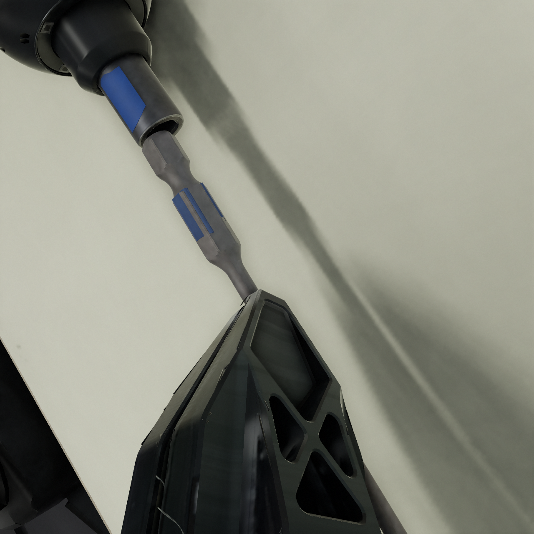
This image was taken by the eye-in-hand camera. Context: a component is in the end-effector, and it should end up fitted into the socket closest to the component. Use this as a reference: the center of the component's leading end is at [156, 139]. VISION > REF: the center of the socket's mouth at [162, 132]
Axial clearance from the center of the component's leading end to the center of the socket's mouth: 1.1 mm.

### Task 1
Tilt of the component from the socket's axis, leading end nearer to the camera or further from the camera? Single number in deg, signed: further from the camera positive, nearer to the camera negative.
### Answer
3

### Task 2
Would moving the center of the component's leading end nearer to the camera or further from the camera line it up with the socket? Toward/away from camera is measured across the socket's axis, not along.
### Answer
further

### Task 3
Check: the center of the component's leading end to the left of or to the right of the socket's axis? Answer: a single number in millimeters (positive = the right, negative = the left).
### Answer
-2

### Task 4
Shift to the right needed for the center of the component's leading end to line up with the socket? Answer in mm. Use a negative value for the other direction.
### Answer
2

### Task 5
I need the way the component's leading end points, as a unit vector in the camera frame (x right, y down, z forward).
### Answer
[-0.52, -0.84, 0.13]

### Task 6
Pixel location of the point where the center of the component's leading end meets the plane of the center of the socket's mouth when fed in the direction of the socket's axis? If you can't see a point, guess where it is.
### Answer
[152, 134]

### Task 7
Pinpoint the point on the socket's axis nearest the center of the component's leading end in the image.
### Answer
[165, 137]
